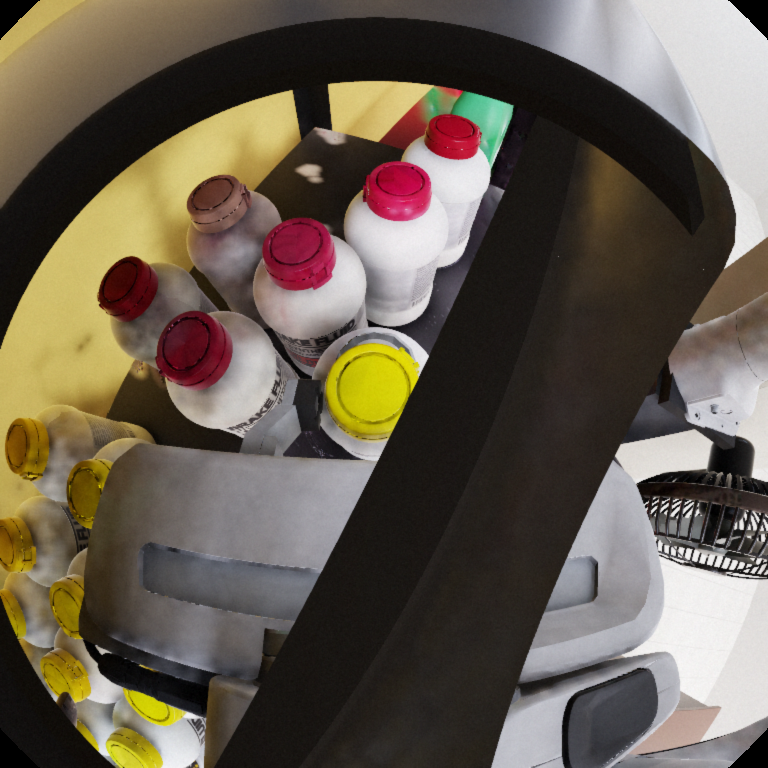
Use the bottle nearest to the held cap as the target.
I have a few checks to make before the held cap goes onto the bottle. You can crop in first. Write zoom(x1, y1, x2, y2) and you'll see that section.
zoom(290, 300, 490, 500)
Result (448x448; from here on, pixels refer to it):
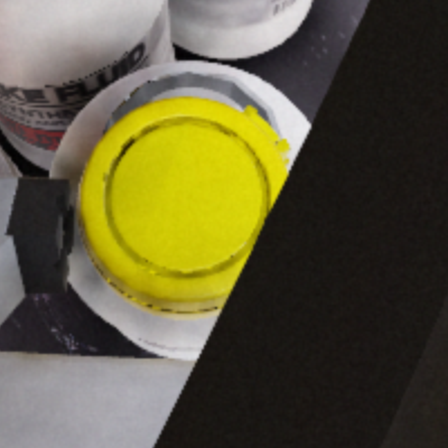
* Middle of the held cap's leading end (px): [189, 211]
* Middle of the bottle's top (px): [190, 154]
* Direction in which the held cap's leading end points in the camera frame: [-0.03, 0.24, 0.97]
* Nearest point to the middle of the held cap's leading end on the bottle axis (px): [190, 152]
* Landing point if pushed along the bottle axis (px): [189, 213]
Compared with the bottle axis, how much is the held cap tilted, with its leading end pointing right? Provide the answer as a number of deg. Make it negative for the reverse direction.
-1
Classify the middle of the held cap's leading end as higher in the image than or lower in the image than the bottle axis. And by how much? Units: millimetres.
13.0 mm lower
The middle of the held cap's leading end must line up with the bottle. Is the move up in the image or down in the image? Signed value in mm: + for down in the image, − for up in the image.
-13.0
